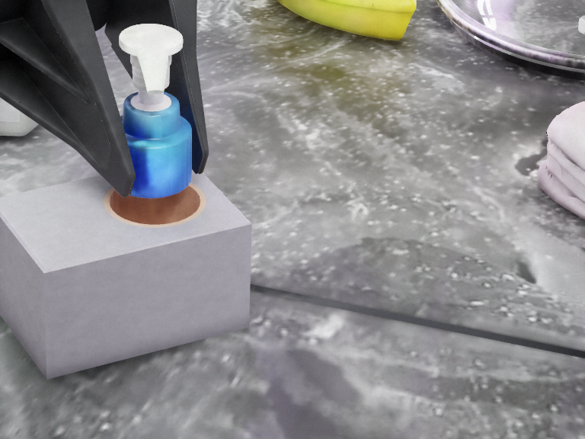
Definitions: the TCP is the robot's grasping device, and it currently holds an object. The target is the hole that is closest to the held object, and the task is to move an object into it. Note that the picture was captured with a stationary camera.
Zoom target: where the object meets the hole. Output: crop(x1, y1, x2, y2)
crop(10, 0, 320, 310)
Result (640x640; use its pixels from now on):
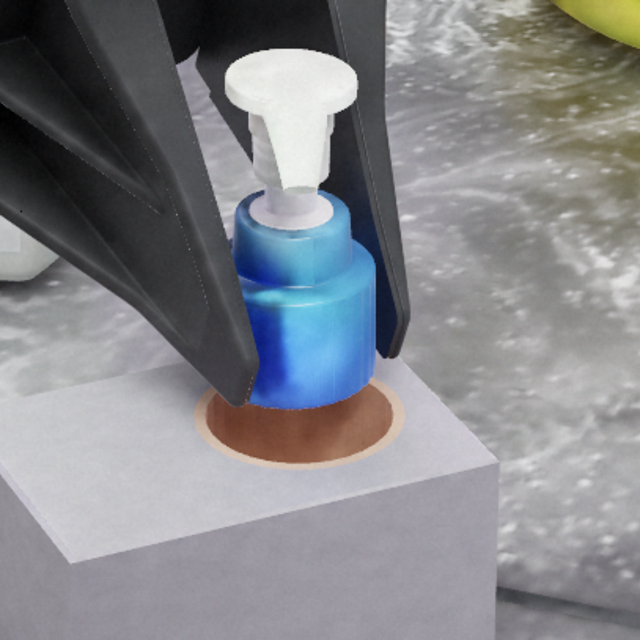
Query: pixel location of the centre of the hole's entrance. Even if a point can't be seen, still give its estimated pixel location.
(299, 414)
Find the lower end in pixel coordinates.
(290, 368)
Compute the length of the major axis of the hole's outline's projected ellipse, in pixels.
187 px
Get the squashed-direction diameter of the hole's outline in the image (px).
95 px
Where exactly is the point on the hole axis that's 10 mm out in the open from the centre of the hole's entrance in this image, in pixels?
(299, 366)
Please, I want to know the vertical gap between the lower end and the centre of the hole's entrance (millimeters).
8.1 mm
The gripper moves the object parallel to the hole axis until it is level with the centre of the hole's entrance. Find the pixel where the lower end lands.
(290, 407)
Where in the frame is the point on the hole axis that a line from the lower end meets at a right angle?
(299, 375)
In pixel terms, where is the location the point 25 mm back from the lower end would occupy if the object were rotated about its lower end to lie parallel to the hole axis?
(291, 245)
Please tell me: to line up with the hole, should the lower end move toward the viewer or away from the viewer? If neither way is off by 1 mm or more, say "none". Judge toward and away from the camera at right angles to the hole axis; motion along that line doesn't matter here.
toward
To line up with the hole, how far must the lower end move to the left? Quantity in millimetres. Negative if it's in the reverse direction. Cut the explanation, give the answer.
-1.5
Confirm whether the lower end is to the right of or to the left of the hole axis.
left
